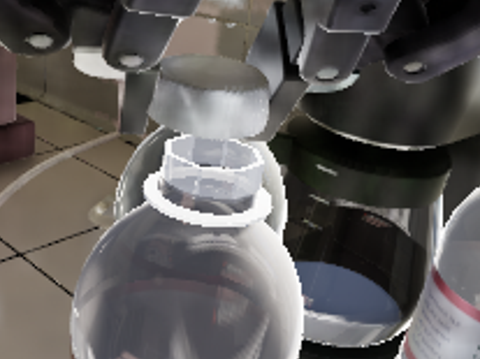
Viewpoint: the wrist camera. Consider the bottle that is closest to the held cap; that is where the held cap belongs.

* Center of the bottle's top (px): [214, 151]
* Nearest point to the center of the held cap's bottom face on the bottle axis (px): [217, 126]
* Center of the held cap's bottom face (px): [206, 114]
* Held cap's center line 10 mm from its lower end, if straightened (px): [211, 75]
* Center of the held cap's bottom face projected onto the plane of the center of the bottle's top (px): [203, 137]
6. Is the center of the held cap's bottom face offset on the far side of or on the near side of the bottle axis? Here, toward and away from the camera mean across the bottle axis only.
Far side
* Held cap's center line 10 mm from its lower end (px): [211, 76]
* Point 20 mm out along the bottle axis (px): [225, 69]
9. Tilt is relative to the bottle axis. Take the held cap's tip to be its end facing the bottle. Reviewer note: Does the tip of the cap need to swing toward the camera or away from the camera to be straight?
The tip needs to swing 4.4° toward the camera.
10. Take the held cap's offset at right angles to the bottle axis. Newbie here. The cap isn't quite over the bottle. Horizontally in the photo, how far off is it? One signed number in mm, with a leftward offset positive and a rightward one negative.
+3 mm
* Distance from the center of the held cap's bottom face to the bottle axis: 9 mm
